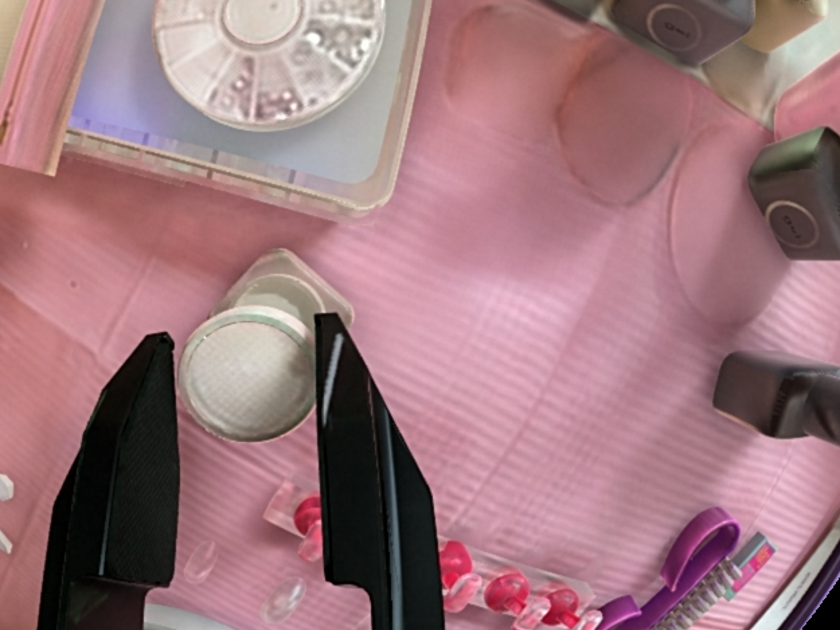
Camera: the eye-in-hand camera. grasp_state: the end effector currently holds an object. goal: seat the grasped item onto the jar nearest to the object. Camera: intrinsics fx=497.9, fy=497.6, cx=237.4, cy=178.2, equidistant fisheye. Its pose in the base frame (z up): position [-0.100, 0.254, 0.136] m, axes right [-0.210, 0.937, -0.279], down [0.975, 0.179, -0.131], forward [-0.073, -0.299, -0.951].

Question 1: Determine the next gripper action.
Tilt the object's tail end 5° left and 2° toward the top of the picture, pivoting on its leading end. Move the object 8.0 mm toward the top of the picture. Then slide it straight on.
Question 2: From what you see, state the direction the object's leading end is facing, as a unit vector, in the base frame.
[-0.02, -0.10, -1.00]
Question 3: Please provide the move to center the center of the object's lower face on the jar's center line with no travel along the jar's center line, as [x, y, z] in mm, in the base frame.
[-7.9, -1.5, 0.0]
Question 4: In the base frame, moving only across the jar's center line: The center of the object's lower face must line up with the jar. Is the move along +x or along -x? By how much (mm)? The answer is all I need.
7.9 mm -x
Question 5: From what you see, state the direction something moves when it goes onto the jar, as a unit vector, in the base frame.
[0.00, 0.00, -1.00]
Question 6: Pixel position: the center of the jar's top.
(272, 323)
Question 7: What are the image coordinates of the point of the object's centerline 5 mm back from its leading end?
(248, 378)
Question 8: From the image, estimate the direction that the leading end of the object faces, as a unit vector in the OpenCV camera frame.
[0.19, 0.09, 0.98]
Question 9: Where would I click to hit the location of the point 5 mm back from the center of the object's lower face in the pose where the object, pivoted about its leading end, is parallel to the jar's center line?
(246, 377)
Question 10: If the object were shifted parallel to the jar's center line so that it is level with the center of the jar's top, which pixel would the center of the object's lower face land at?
(271, 354)
